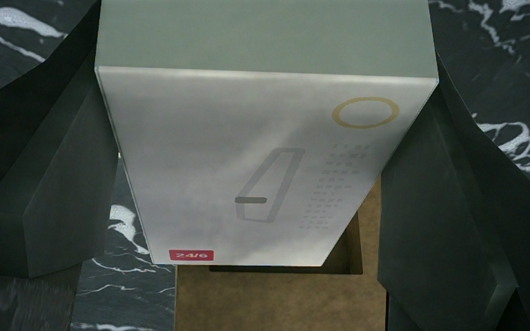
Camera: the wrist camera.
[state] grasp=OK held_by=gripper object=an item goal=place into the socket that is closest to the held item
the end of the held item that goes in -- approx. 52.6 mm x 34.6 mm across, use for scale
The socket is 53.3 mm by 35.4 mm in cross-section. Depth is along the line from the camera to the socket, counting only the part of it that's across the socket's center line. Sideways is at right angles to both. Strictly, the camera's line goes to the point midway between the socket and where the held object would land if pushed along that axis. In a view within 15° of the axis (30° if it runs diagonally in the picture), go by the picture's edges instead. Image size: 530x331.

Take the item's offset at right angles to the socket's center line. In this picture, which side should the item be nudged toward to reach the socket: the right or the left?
It should be nudged toward the right.
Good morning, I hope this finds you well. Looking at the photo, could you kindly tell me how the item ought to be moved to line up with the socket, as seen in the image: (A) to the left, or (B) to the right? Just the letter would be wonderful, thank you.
B
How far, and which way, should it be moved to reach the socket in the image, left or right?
16 mm right
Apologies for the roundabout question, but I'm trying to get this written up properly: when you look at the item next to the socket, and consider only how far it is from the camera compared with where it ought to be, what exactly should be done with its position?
Move it farther from the camera
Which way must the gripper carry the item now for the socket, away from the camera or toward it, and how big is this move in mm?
Away from the camera, 10 mm.
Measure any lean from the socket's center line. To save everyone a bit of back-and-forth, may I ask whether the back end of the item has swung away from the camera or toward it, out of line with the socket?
Toward
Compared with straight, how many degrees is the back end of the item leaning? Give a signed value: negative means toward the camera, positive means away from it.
-2.1°
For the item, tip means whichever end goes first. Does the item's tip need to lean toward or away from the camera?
It needs to lean toward the camera.
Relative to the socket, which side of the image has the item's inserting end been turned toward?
Right
